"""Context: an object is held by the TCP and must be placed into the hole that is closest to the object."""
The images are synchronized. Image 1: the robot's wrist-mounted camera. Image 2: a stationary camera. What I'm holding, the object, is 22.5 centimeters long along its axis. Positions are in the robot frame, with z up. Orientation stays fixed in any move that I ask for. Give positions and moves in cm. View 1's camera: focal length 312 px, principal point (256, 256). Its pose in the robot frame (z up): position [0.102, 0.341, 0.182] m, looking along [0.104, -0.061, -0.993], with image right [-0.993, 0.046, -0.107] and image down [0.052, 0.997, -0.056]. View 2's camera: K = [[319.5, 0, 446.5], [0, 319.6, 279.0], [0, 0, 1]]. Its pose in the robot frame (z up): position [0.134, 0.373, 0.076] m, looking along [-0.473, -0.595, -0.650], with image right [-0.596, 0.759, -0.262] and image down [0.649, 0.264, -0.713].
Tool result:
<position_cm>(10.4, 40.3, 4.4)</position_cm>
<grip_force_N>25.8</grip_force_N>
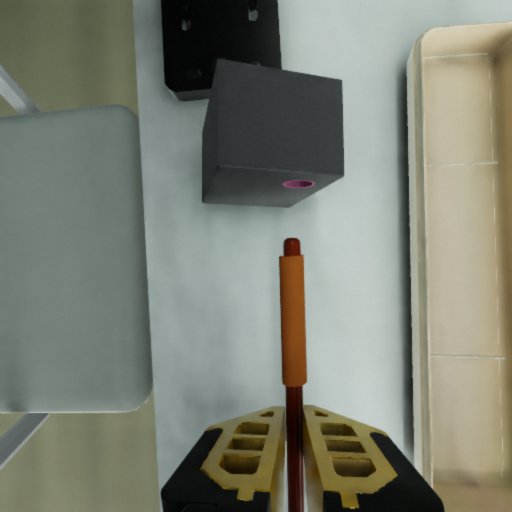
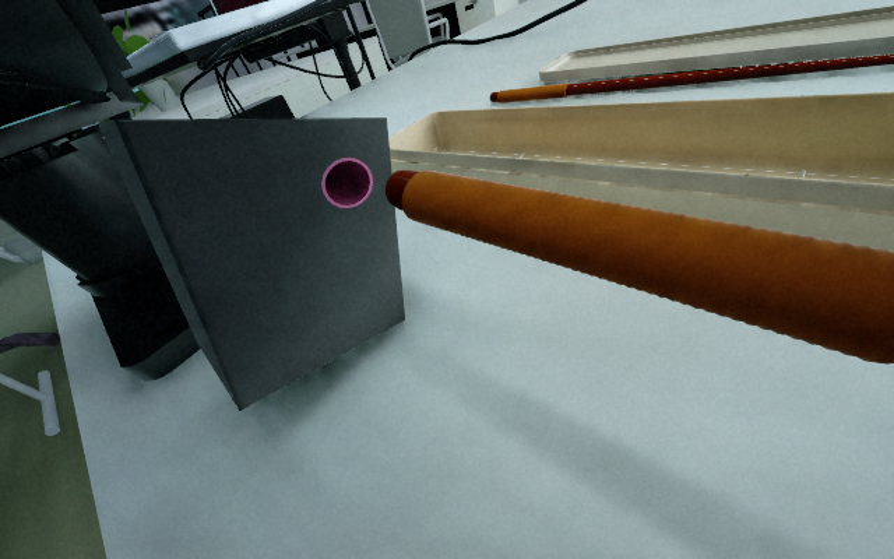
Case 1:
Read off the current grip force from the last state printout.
25.8 N
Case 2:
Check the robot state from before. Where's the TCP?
(10.4, 40.3, 4.4)
